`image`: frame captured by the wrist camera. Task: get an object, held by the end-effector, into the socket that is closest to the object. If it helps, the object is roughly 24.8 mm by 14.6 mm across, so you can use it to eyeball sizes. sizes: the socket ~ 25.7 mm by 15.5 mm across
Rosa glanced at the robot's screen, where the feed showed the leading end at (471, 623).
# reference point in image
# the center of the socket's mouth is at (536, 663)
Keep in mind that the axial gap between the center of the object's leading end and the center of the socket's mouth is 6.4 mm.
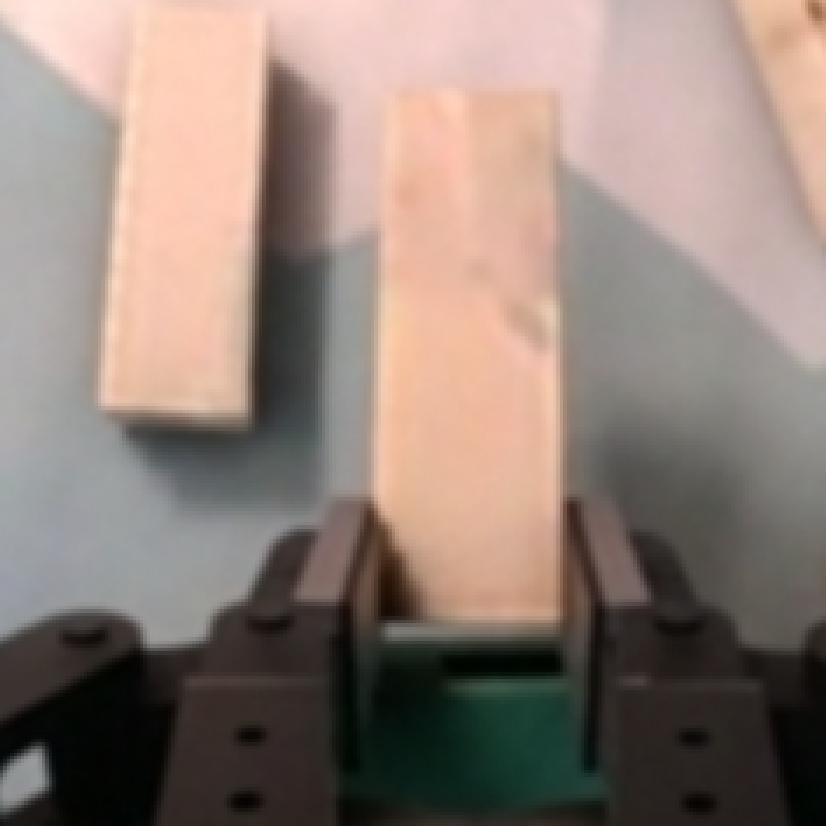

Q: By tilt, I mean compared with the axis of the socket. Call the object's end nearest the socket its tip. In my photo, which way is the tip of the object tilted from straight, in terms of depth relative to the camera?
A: Toward the camera
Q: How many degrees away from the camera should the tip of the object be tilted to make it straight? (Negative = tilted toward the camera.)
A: 11°
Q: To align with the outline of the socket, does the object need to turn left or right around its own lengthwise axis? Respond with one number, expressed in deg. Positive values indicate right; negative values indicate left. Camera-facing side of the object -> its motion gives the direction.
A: 13
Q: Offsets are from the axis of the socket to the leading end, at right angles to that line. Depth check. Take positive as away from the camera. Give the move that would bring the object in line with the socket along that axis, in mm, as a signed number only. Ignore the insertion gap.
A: +4
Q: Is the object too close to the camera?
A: Yes.
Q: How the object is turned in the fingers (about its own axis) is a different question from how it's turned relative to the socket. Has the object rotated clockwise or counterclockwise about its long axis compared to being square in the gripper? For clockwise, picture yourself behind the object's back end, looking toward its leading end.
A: clockwise
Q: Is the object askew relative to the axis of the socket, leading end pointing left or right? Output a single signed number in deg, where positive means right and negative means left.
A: 1
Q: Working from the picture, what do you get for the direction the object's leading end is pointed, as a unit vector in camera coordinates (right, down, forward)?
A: [-0.01, 0.94, -0.35]
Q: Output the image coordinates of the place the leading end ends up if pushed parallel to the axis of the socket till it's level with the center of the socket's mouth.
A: (470, 668)
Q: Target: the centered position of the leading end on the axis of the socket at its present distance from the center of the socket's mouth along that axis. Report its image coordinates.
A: (537, 619)
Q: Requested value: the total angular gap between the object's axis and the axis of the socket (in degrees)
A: 11°
